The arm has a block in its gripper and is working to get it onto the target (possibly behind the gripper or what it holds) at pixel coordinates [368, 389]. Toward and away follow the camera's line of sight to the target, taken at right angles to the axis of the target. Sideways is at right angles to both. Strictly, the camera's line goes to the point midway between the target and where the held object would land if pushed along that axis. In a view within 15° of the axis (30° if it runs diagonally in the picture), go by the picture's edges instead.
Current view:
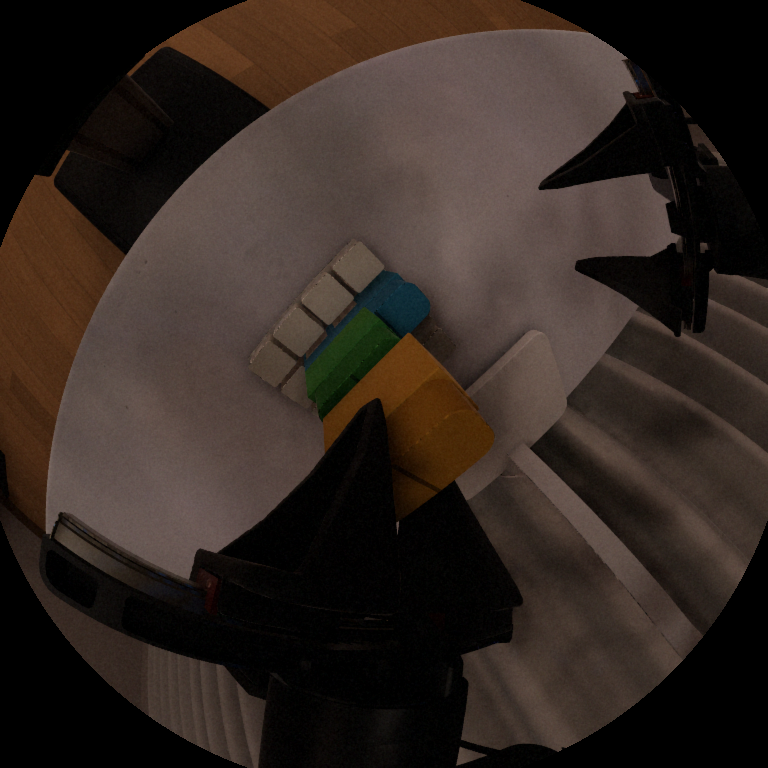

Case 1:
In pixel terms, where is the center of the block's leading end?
(383, 394)

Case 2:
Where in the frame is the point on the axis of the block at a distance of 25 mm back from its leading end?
(395, 424)

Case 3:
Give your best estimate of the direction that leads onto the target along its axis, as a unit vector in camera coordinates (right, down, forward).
[-0.29, -0.43, 0.85]

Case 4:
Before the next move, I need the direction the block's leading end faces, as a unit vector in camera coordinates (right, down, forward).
[-0.20, -0.48, 0.85]

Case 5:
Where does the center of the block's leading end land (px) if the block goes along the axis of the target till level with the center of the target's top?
(380, 388)

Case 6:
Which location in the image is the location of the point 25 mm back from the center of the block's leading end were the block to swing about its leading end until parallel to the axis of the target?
(400, 421)

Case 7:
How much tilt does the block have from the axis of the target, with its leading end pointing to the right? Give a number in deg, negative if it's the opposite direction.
6

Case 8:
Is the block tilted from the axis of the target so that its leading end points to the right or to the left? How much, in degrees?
6 deg right

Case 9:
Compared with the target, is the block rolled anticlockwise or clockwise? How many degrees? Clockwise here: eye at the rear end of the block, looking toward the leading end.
1 deg anticlockwise

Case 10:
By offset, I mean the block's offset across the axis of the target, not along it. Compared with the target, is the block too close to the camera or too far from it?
Too far

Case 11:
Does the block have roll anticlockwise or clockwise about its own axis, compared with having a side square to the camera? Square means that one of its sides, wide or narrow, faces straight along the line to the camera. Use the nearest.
Anticlockwise
